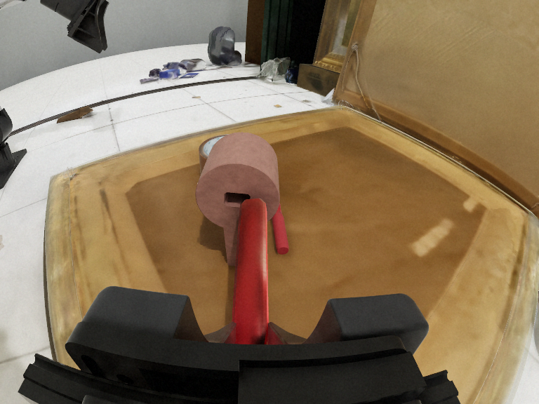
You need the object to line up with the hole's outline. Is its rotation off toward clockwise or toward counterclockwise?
It's off toward counterclockwise.
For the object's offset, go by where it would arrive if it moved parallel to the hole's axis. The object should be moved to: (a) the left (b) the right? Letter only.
a
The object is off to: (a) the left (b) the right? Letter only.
b
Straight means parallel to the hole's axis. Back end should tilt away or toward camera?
toward
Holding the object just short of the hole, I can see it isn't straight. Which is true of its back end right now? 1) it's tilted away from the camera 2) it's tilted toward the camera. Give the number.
1
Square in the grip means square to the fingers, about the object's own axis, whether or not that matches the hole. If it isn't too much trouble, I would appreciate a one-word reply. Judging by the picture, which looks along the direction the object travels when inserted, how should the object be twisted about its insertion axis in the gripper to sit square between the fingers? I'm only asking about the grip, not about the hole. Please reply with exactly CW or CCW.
CW
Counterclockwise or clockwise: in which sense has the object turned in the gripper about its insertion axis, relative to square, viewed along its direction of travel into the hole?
Counterclockwise
